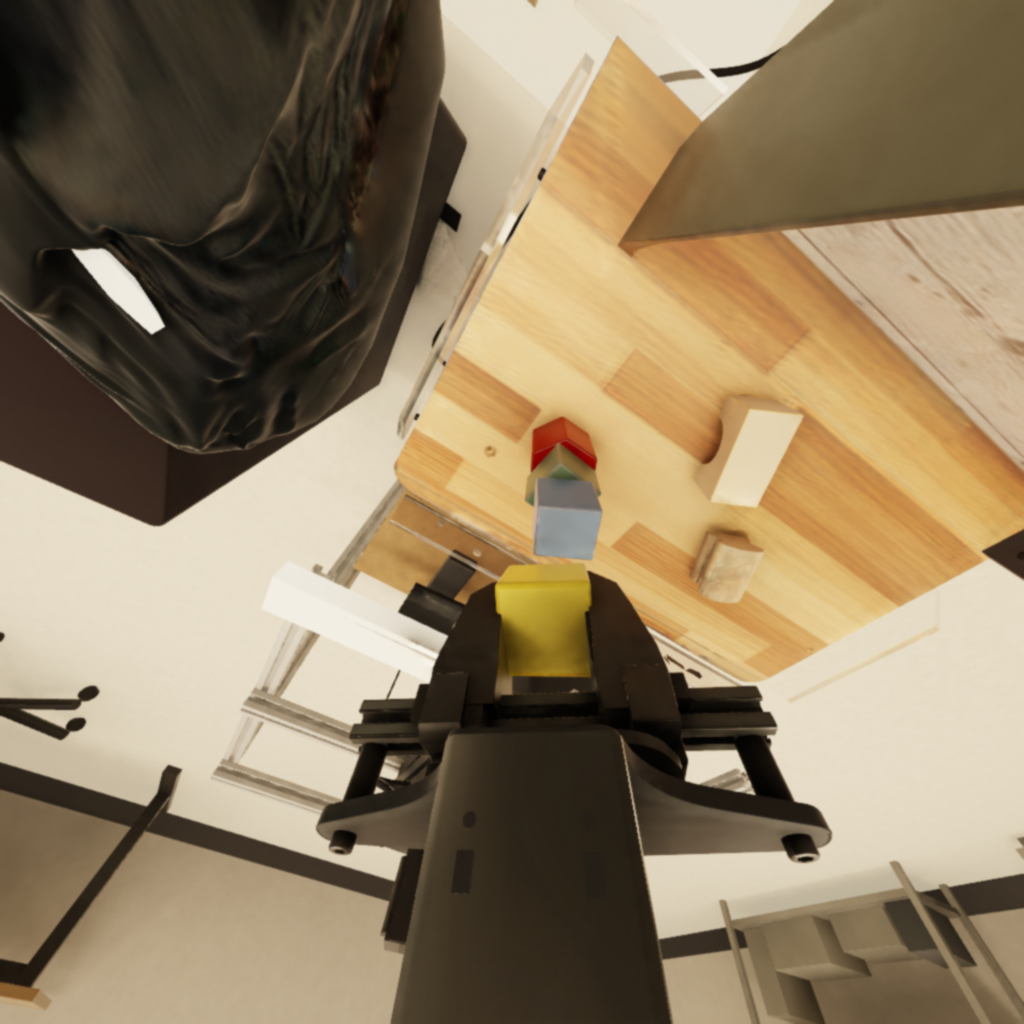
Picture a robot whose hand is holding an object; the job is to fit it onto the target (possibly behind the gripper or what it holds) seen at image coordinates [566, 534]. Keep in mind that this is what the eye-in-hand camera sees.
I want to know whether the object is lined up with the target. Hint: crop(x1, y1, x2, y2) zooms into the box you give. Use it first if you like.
crop(420, 430, 700, 710)
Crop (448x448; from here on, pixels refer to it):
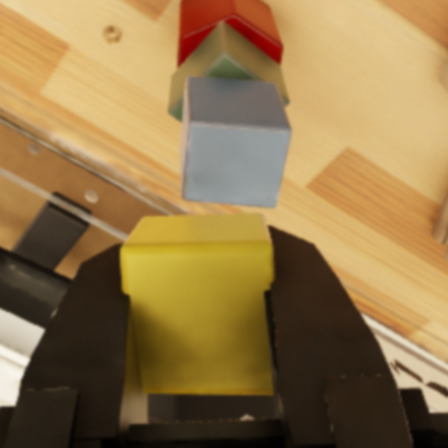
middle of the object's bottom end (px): [205, 275]
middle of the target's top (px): [234, 167]
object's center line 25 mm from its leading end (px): [197, 313]
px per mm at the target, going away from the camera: 2.8
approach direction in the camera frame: [0.09, -0.53, 0.84]
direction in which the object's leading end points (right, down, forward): [0.16, -0.06, 0.99]
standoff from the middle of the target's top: 42 mm
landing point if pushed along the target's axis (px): [206, 170]

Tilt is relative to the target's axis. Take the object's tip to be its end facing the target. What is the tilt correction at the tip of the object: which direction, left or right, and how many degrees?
Left, 2°

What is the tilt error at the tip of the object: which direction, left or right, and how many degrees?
Right, 2°

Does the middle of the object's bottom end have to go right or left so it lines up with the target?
right

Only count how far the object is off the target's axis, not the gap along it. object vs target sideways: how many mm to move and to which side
8 mm, right

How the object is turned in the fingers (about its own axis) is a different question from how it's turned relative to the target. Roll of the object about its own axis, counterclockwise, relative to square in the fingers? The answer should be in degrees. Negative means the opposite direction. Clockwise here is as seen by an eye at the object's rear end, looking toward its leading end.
-2

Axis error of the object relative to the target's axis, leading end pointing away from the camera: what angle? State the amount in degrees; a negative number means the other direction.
29

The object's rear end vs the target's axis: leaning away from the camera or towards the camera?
towards

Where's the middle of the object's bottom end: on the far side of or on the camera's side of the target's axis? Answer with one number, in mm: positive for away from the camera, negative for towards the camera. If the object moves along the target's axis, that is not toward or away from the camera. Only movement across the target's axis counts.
1

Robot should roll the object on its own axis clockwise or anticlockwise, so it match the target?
clockwise

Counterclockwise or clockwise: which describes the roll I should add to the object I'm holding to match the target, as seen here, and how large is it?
Clockwise, 10°.
